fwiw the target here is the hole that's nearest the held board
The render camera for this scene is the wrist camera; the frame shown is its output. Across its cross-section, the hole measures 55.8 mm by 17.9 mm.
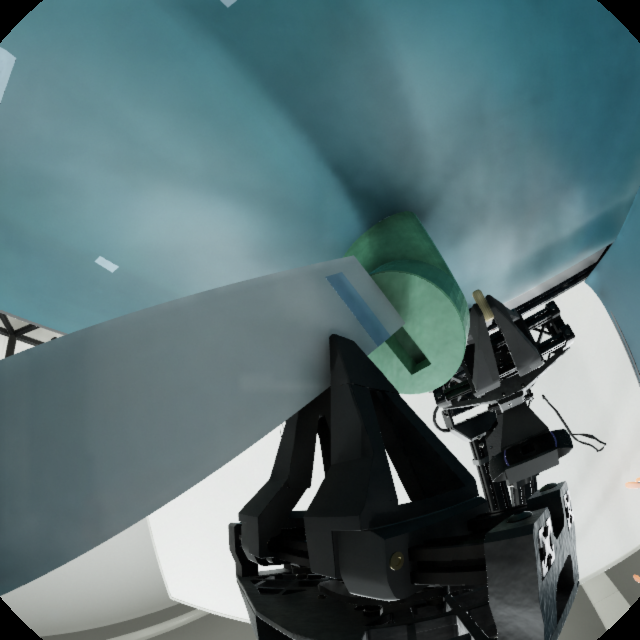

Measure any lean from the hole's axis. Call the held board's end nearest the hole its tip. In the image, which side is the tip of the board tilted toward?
Right

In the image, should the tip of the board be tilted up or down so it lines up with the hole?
up

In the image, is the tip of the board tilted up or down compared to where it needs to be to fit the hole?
down

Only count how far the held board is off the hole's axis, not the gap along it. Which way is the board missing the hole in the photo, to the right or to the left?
It's missing it to the left.

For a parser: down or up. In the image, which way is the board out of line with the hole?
up

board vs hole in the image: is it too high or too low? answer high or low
high
